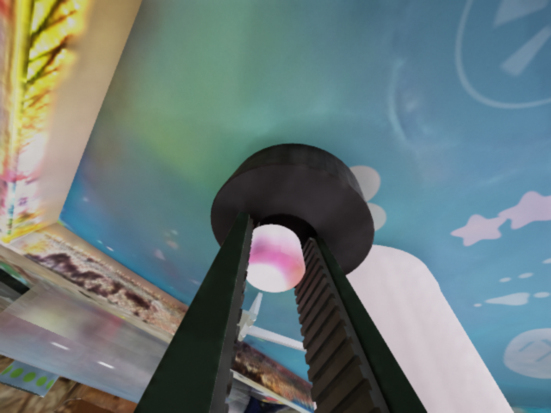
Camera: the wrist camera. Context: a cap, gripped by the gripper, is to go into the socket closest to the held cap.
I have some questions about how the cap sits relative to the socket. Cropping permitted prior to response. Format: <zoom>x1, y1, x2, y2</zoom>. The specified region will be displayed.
<zoom>200, 180, 330, 310</zoom>
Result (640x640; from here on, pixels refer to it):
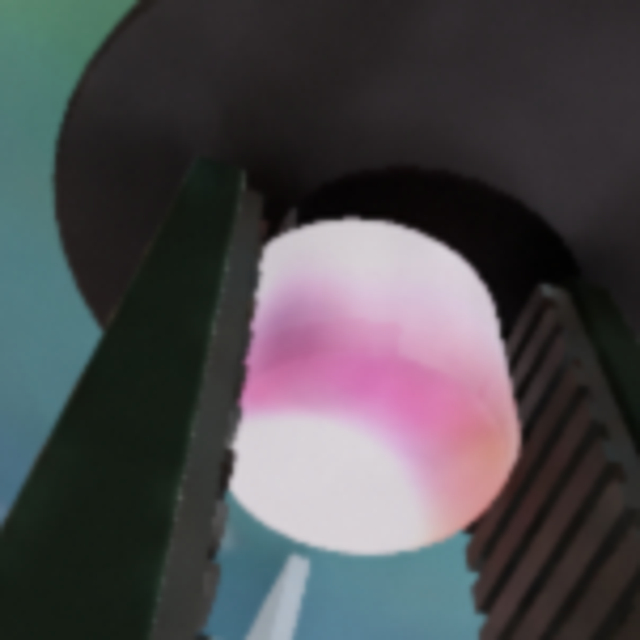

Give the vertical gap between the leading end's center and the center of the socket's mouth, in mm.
6.5

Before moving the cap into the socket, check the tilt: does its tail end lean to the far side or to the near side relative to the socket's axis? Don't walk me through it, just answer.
near side

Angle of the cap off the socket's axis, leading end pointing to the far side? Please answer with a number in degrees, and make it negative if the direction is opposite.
8

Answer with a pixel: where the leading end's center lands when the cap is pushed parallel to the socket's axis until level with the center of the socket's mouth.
(373, 286)

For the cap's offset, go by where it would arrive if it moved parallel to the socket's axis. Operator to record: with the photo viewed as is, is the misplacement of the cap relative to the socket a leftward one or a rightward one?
Leftward

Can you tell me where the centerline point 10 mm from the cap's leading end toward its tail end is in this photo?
(360, 408)

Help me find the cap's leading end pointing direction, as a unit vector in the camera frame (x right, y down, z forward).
[0.00, -0.48, 0.88]

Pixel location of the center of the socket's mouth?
(426, 293)

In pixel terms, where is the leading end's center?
(361, 332)
